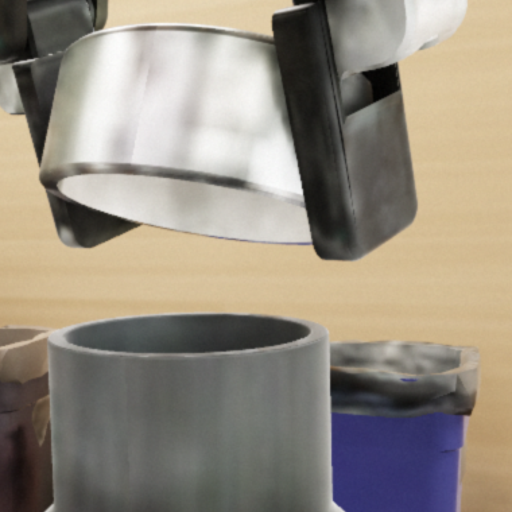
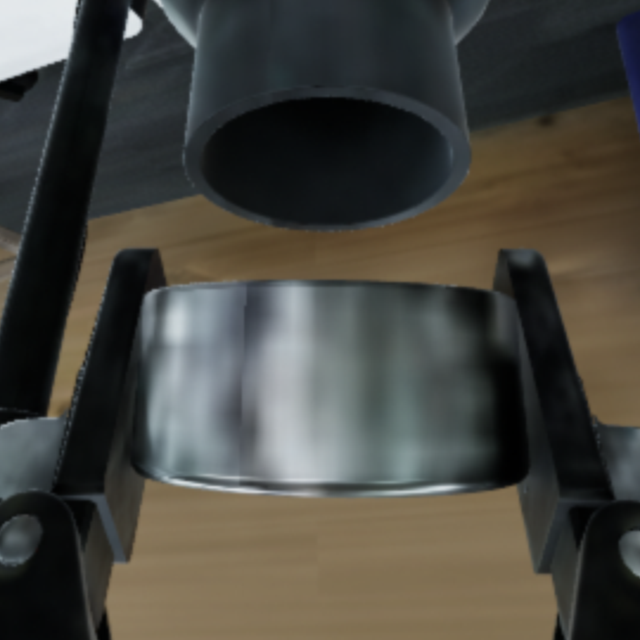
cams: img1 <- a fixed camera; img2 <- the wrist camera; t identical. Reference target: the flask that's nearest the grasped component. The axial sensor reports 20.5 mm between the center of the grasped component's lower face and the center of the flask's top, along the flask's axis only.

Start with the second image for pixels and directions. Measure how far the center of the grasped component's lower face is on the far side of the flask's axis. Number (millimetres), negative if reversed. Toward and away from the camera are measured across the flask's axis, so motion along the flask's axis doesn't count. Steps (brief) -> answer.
The second image: leading end at [327, 298], flask at [326, 169]
The first image: leading end at [196, 211], flask at [186, 331]
Let g be the gap along the axis, d the offset away from the second image's camera, and s the offset to the right in the second image
s ≈ -0.1 mm
In the second image it looks 19.6 mm out along the axis: 0.87 g + 0.49 d = 19.6
In the first image it looks 2.5 mm across the axis (right is positive): 0.69 d - 0.73 s = 2.5
Solving: g = 20.5 mm, d = 3.5 mm
Final answer: +3.5
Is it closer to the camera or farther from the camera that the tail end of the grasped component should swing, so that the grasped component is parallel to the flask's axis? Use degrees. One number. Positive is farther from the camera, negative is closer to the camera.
-16
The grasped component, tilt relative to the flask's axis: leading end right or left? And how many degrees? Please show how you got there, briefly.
Leading end at [327, 298]
20 mm back along its center line: [328, 445]
If it were straight, that would be at [330, 441]
The difference has a component of 1.9 px left
At about 7.07 px/mm, that's 1.9 / 7.07 = 0.3 mm
Its tail end leans asin(0.3 / 20) = 1° that way, so its leading end points right
Final answer: Right, 1°
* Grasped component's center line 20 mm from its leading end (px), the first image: [215, 101]
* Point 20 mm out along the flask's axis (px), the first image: [182, 215]
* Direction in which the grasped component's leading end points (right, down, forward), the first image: [-0.18, 0.98, -0.11]
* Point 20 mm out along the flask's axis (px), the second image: [328, 286]
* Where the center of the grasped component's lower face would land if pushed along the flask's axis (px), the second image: [326, 179]
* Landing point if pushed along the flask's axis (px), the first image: [200, 328]
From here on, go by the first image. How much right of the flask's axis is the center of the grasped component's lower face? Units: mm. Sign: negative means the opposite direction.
+2.5
